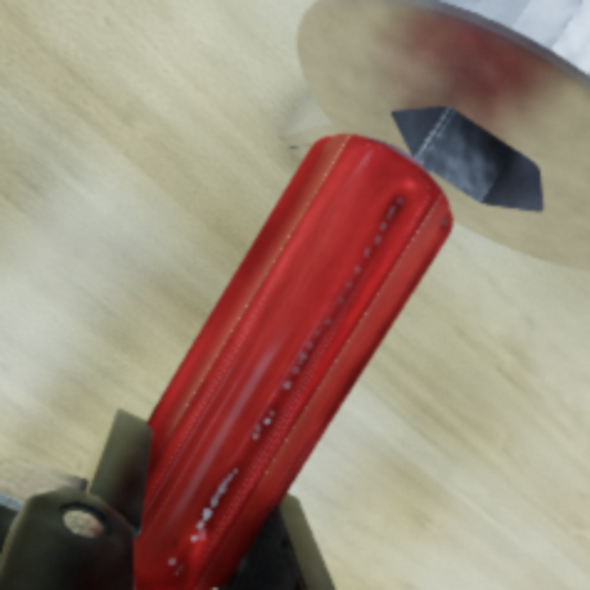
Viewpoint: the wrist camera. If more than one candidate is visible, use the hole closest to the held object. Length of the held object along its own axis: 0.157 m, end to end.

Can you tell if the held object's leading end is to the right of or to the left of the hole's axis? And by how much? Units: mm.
Left, 10 mm

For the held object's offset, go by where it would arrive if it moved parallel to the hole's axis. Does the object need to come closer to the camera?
Yes.

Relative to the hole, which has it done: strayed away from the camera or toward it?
away

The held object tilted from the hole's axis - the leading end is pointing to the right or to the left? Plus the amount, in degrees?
Left, 1.5 deg

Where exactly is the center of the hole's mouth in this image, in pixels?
(467,162)

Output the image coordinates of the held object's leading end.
(399,158)

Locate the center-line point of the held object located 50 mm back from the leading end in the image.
(250,401)

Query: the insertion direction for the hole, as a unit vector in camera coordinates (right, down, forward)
[0.54, -0.83, -0.10]

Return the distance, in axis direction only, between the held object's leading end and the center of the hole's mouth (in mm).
5 mm

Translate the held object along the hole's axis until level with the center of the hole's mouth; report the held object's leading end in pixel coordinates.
(415,134)

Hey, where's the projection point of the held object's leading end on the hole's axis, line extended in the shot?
(450,187)

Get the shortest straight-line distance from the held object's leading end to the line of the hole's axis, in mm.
10 mm
